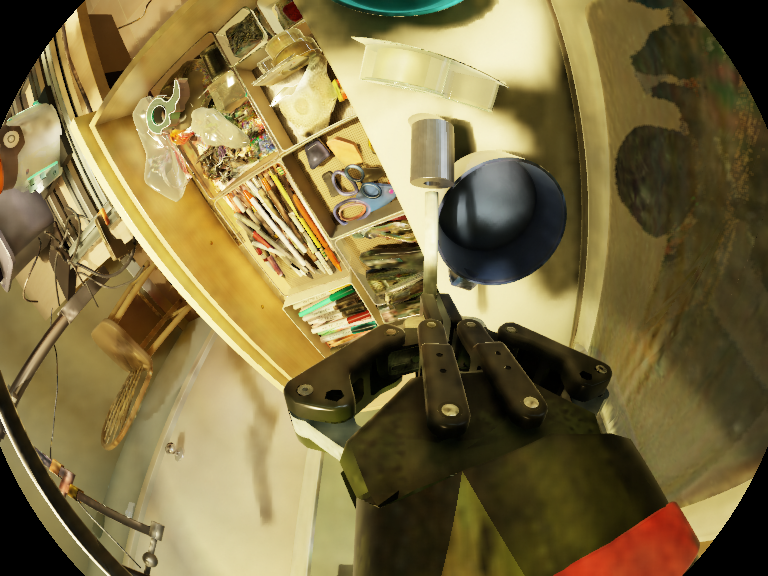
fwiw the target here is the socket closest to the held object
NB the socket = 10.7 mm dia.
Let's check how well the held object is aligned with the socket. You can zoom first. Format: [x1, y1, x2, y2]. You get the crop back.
[360, 160, 460, 260]
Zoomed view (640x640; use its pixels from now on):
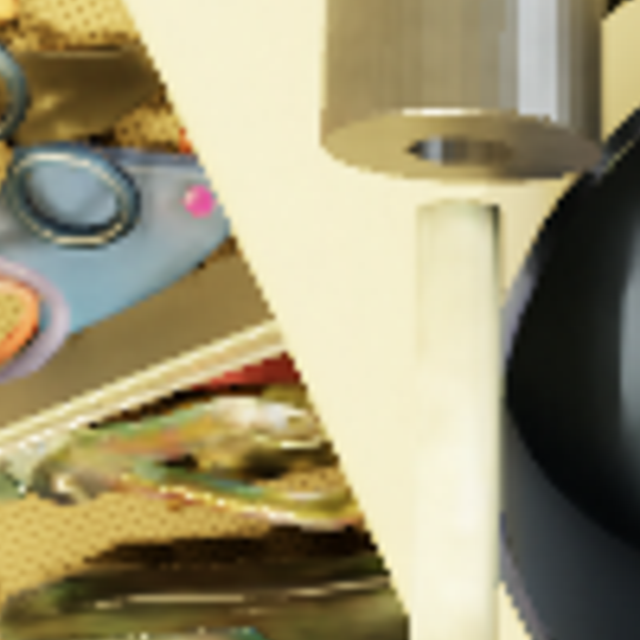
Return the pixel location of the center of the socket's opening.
(461, 151)
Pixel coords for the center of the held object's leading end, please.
(458, 206)
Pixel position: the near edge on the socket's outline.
(462, 137)
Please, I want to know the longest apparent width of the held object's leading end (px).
88
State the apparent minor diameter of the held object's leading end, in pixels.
16
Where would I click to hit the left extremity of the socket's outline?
(405, 149)
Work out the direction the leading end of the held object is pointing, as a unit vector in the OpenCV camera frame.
[0.01, -0.99, -0.15]
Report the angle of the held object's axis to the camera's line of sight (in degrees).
79
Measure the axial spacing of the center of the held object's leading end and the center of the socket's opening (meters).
0.0075
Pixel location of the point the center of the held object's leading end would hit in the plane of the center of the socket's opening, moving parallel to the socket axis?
(460, 128)
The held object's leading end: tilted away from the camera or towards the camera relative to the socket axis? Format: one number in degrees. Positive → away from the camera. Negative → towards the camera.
-2
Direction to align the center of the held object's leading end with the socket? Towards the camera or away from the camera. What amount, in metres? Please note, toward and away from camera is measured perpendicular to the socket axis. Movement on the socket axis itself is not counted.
Can't tell exactly from this view: somewhere between 0.0060 m away and 0.0170 m away. A closer look or another angle would help.
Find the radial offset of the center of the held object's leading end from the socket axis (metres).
0.0085
